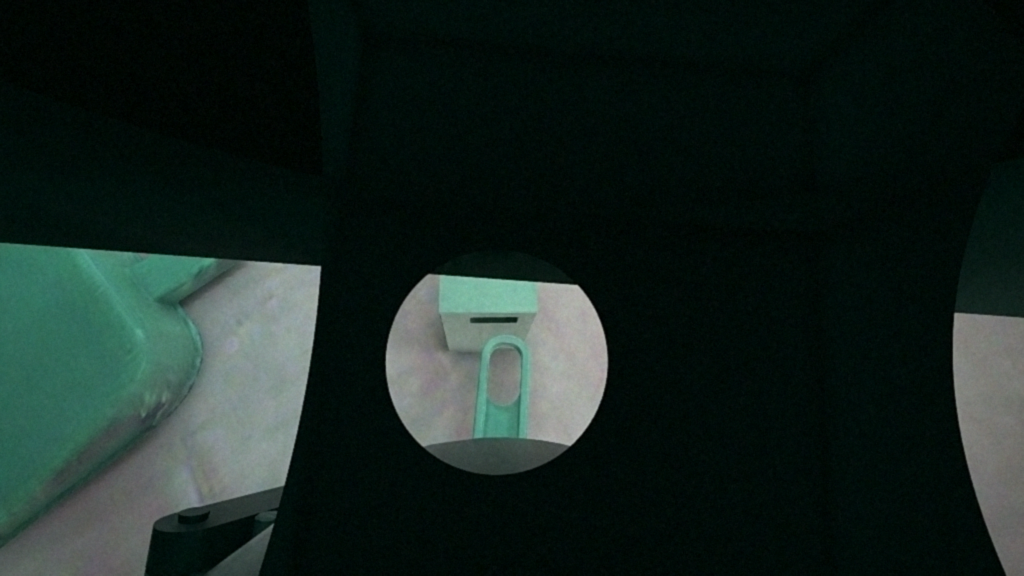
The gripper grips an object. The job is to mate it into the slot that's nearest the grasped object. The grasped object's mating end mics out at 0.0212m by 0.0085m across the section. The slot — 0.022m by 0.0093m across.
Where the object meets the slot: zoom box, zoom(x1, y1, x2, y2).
zoom(380, 240, 610, 470)
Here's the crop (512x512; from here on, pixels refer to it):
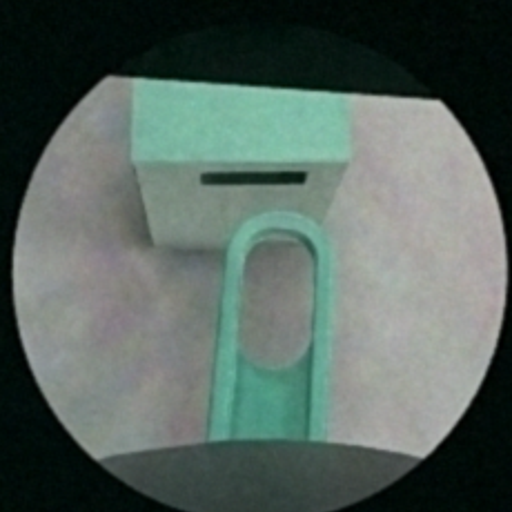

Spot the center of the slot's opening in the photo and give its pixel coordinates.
(254, 178)

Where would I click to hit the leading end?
(282, 214)

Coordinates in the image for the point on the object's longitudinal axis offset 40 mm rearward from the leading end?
(267, 430)

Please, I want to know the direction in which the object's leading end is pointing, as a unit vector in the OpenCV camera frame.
[0.06, -0.93, 0.35]

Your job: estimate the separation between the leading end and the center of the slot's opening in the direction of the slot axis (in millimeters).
10 mm

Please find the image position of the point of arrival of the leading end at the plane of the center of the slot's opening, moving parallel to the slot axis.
(280, 164)

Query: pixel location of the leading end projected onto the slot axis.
(255, 226)

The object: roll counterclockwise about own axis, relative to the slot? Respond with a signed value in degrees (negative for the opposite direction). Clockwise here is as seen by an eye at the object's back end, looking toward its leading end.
2.1

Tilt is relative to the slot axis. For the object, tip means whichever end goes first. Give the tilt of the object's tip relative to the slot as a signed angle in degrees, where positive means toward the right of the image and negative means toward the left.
+5.7°

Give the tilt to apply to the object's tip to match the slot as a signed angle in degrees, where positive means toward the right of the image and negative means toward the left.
-5.7°

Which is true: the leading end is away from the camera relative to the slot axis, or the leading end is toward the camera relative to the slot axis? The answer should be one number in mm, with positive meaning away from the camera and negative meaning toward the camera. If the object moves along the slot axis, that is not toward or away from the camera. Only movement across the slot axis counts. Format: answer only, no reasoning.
-9
